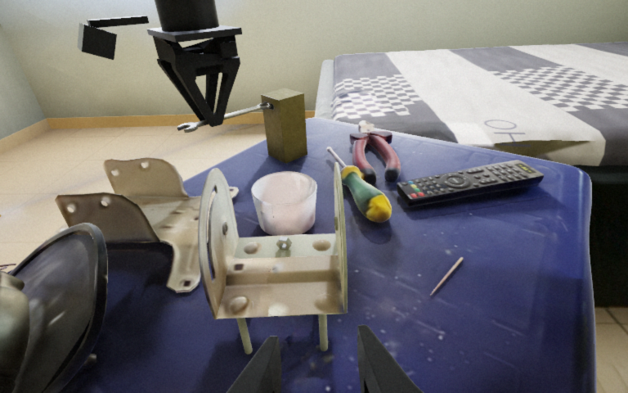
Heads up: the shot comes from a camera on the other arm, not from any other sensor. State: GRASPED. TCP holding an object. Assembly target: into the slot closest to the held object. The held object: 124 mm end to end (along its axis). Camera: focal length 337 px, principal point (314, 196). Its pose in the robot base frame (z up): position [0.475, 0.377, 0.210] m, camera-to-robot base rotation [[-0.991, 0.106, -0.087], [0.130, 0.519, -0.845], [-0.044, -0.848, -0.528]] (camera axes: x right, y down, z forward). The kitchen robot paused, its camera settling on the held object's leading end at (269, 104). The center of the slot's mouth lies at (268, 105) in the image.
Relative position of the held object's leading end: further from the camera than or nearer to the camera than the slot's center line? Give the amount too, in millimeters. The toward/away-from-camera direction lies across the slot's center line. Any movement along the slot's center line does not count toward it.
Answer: Hard to tell from this view: probably between 14.0 mm nearer and 2.0 mm nearer. I'd look again from closer, or from another side.

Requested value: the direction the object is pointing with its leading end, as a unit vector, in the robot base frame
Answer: [-0.84, -0.54, 0.01]

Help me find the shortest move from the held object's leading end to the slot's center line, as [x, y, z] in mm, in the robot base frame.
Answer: [2.0, -2.9, -2.8]
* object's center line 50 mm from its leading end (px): (236, 113)
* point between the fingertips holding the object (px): (211, 122)
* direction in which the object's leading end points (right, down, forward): [0.76, -0.37, 0.53]
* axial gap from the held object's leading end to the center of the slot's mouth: 0.6 mm
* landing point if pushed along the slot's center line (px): (270, 104)
